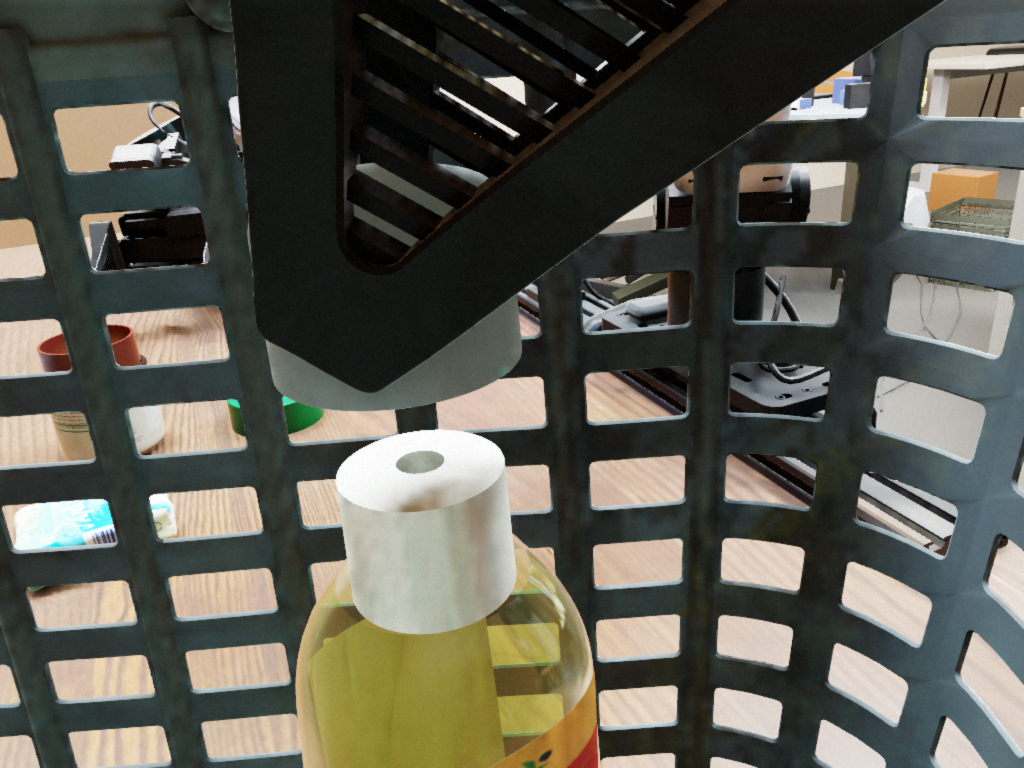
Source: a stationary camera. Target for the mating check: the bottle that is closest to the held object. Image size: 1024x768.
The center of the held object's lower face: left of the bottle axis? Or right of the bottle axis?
Left

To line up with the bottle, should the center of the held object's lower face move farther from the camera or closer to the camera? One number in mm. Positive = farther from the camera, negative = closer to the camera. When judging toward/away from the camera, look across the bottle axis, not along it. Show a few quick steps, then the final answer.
Bottom at [399, 359], bottle at [420, 462]
Gap along the axis ≈ 22.9 mm
Pushed straight on, it lands at [418, 502]
Its miss has a component of 39.3 px closer to the camera
Scale that way ≈ 3.14 px/mm
Offset = 39.3 / 3.14 = 12.5 mm
=> 12.5

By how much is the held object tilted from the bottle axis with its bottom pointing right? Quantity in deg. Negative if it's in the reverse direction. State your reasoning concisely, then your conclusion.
Bottom at [399, 359]
20 mm back along its center line: [379, 215]
If it were straight, that would be at [380, 215]
The difference has a component of 1.0 px left
At about 7.86 px/mm, that's 1.0 / 7.86 = 0.1 mm
Its top leans asin(0.1 / 20) = 0° that way
=> 0
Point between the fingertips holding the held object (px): [365, 308]
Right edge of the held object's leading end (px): [520, 344]
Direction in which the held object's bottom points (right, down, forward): [0.07, 0.92, 0.39]
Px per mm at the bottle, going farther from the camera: 2.9
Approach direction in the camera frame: [0.07, 0.92, 0.39]
